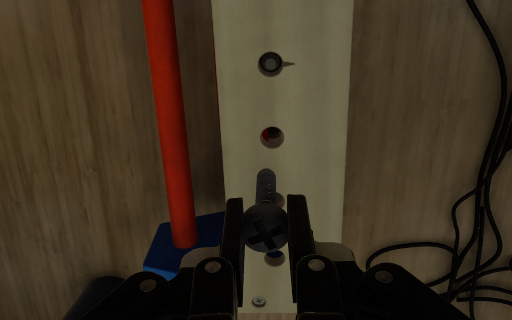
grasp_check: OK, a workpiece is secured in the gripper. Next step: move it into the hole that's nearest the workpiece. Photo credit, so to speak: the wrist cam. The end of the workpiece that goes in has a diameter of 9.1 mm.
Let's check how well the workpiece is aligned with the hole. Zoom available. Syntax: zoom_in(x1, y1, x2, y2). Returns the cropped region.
zoom_in(210, 110, 320, 220)
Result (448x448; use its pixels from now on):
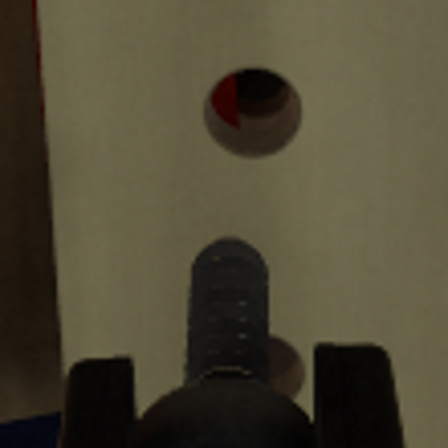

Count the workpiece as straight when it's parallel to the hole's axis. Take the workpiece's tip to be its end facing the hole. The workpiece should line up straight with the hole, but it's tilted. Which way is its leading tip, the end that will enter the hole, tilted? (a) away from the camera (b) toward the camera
b

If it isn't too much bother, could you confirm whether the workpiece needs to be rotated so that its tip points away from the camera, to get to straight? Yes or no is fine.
Yes

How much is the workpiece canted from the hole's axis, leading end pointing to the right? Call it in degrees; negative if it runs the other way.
-0.1

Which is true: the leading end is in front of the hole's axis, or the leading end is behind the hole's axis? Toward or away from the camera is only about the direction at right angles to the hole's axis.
behind

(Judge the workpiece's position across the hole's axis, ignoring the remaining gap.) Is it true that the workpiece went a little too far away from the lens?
Yes
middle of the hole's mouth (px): [253, 113]
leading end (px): [229, 255]
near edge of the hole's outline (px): [253, 70]
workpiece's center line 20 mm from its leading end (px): [227, 344]
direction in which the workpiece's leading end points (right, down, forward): [0.03, -0.46, 0.89]
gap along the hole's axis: 34 mm
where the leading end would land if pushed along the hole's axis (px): [232, 145]
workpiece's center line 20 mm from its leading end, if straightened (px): [227, 336]
